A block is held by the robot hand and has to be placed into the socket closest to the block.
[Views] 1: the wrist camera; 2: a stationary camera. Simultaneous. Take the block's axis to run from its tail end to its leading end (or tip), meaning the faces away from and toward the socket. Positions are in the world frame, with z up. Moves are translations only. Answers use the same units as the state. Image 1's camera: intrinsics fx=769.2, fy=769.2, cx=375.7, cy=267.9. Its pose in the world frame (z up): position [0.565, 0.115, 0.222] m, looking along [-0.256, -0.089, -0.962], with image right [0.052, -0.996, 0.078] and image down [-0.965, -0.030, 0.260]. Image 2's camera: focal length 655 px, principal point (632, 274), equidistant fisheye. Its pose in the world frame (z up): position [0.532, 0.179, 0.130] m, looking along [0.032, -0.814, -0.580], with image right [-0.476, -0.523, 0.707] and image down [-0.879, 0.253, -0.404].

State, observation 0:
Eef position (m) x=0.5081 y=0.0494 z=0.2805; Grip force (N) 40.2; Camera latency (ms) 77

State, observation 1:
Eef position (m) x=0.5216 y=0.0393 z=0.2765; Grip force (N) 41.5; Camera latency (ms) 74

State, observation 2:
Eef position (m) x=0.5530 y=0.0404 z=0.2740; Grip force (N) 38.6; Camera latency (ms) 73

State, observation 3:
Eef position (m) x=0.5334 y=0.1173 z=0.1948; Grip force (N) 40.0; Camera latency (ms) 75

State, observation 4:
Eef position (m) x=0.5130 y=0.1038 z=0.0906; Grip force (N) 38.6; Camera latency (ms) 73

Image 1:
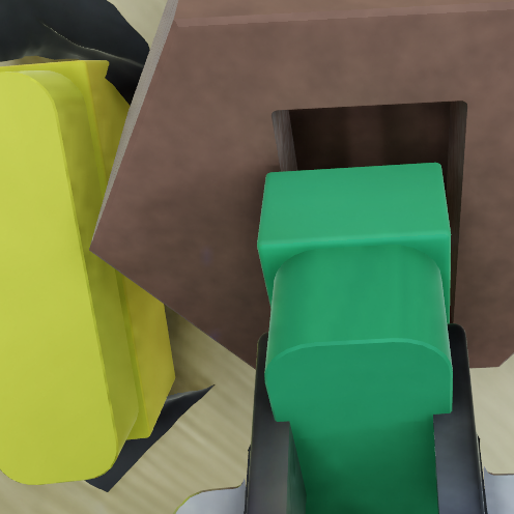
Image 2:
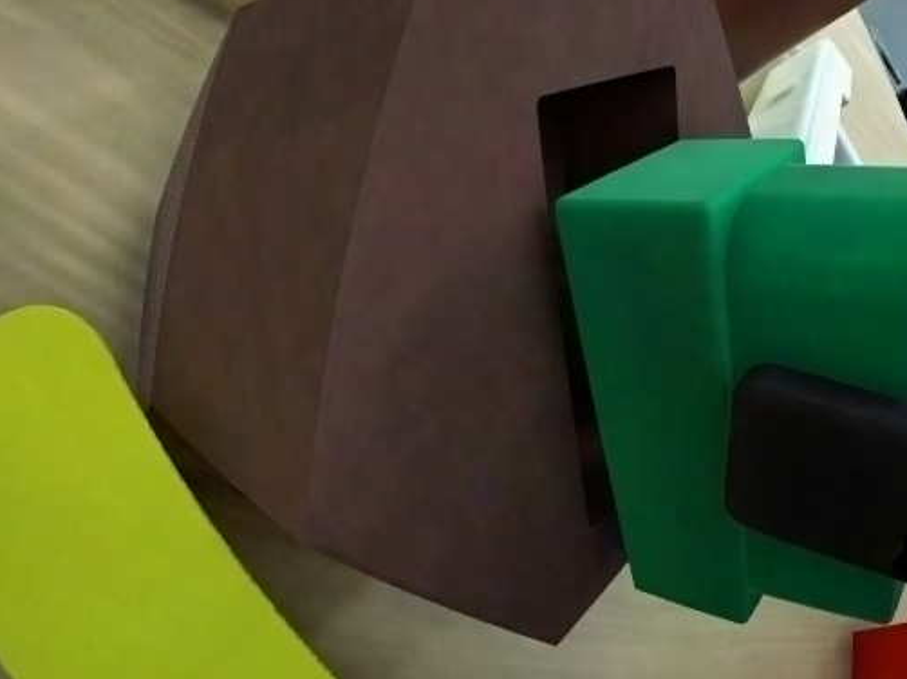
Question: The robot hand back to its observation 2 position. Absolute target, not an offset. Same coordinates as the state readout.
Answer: x=0.5530 y=0.0404 z=0.2740

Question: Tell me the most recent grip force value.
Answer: 38.6 N
